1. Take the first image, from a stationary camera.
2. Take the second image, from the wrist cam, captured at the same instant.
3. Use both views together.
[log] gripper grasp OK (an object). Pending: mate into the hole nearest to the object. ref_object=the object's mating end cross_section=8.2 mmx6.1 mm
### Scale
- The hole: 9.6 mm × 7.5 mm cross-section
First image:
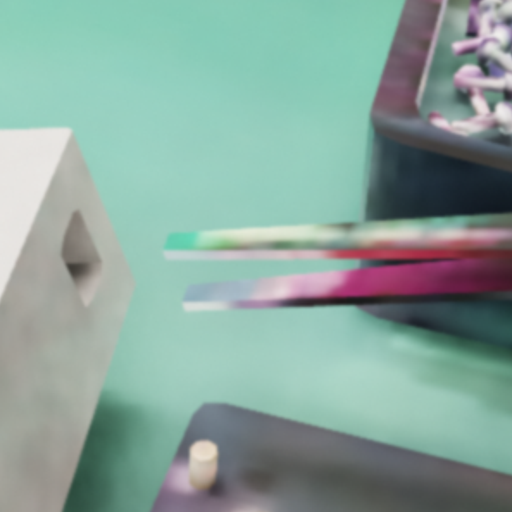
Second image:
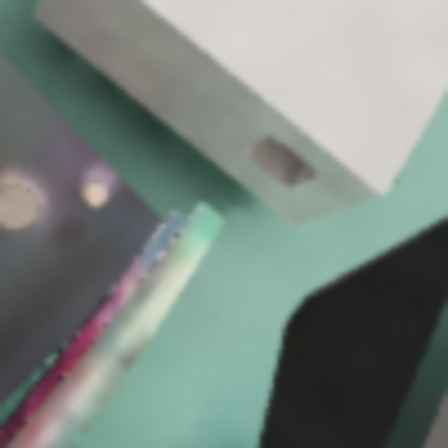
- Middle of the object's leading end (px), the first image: (176, 272)
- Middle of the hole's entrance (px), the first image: (82, 258)
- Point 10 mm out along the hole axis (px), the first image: (170, 255)
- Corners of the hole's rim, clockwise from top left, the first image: (76, 203), (104, 267), (88, 312), (58, 249)
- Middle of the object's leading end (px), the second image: (198, 214)
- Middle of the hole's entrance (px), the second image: (280, 162)
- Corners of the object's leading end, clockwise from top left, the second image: (172, 209), (204, 201), (225, 220), (193, 227)
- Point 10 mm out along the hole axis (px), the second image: (235, 228)
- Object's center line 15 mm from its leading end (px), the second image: (124, 321)
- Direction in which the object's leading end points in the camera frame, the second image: [0.57, -0.70, 0.42]
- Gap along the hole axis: 12 mm
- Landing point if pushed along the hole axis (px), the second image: (254, 133)
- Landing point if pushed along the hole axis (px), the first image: (64, 276)
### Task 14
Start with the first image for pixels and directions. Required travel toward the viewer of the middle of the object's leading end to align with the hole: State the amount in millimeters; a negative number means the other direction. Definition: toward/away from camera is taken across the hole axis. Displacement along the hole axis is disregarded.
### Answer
-5
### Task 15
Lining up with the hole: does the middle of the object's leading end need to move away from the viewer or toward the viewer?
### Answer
Away
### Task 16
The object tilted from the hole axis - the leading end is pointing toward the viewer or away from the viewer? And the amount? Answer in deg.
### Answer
Away, 1°
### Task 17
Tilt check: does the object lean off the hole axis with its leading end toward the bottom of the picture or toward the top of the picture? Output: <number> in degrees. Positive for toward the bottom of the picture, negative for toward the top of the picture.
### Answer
1
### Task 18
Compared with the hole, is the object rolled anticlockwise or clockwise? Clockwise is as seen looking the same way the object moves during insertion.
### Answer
Clockwise
